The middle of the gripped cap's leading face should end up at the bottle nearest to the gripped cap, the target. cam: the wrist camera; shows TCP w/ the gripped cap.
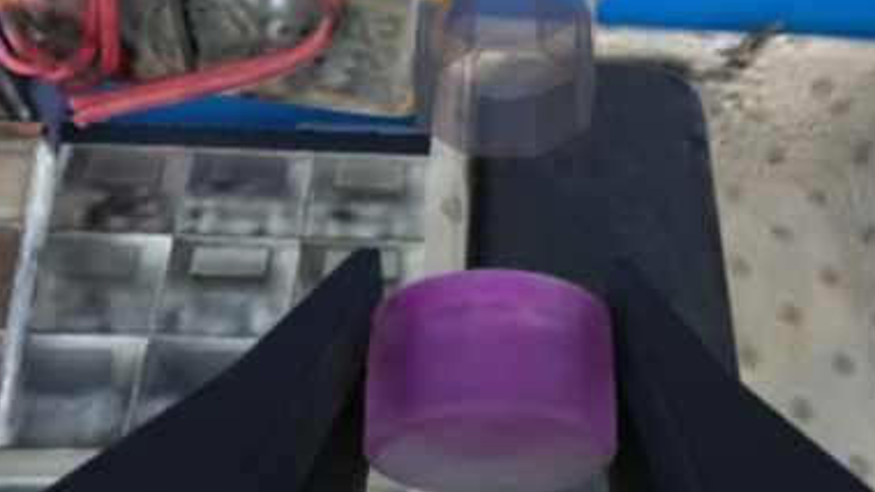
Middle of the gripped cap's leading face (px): [491, 327]
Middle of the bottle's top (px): [504, 104]
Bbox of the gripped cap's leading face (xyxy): [371, 267, 611, 375]
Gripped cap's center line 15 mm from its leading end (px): [490, 446]
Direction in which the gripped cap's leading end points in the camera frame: [-0.01, -0.79, 0.61]
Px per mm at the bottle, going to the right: 7.7
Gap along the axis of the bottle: 24 mm
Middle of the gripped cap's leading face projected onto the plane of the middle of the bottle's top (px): [491, 168]
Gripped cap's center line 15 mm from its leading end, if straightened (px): [491, 446]

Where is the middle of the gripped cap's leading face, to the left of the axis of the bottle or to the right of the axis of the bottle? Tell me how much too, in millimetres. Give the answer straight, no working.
Left, 2 mm

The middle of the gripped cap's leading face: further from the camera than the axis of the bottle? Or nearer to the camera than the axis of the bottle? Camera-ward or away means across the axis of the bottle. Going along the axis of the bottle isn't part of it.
Further

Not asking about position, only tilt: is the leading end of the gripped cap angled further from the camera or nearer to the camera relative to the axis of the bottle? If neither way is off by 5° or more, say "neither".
neither
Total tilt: 1°
